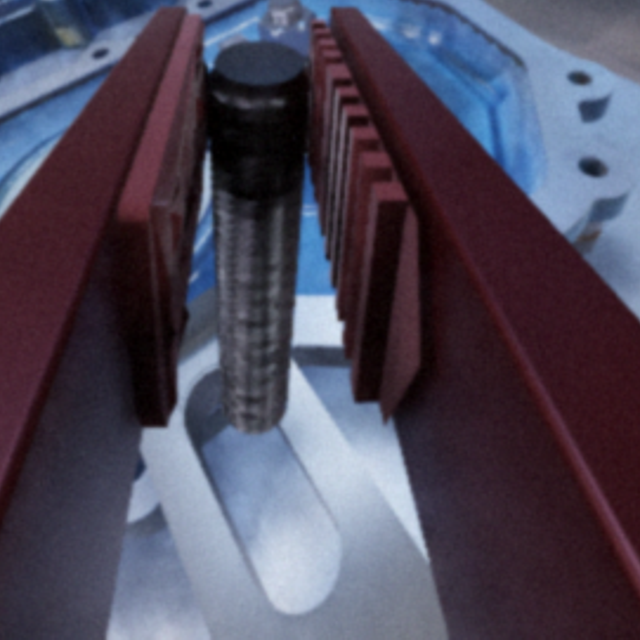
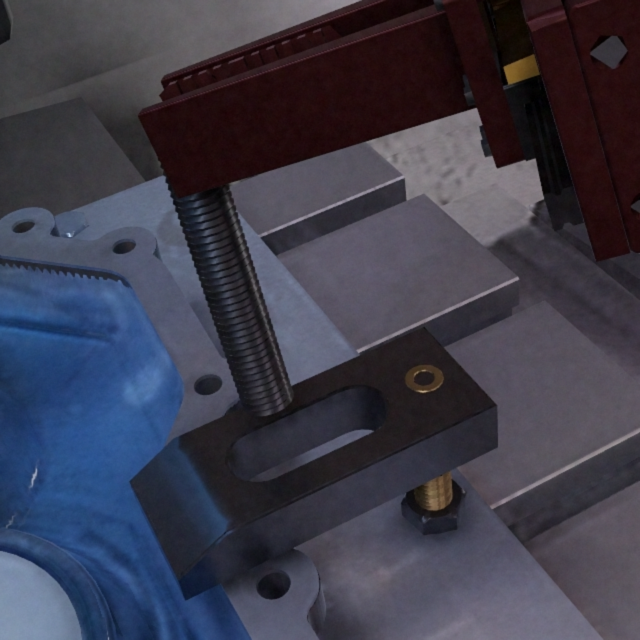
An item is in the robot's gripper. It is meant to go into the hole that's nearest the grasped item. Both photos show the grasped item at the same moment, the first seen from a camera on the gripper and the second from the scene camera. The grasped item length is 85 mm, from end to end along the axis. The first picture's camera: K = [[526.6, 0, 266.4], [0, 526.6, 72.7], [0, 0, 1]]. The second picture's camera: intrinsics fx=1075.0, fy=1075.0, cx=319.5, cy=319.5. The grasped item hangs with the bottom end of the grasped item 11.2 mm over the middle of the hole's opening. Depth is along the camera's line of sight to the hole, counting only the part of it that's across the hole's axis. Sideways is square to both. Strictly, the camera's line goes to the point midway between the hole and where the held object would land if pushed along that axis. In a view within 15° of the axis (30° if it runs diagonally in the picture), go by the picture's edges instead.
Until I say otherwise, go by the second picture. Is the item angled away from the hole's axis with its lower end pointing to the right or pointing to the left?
Right
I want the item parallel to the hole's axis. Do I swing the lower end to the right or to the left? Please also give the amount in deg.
Left, 4.7°
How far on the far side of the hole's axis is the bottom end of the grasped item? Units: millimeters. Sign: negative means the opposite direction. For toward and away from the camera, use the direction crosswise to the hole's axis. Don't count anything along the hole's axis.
4.6
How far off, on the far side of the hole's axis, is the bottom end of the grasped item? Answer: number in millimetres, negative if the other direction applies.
4.6
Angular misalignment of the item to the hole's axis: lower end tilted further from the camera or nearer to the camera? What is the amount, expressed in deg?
Nearer, 12.5°
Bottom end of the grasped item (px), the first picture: (254, 397)
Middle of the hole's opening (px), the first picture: (254, 472)
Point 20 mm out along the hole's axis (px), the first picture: (236, 440)
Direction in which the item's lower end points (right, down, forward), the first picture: [-0.02, 0.86, 0.51]
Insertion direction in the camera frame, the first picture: [0.17, 0.77, 0.61]
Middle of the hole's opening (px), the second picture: (310, 431)
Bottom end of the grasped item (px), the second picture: (268, 400)
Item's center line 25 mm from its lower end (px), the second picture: (243, 325)
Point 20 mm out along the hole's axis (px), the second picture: (300, 381)
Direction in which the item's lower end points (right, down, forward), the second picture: [0.24, 0.84, 0.49]
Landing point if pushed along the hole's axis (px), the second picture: (274, 427)
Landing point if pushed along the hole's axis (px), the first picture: (263, 416)
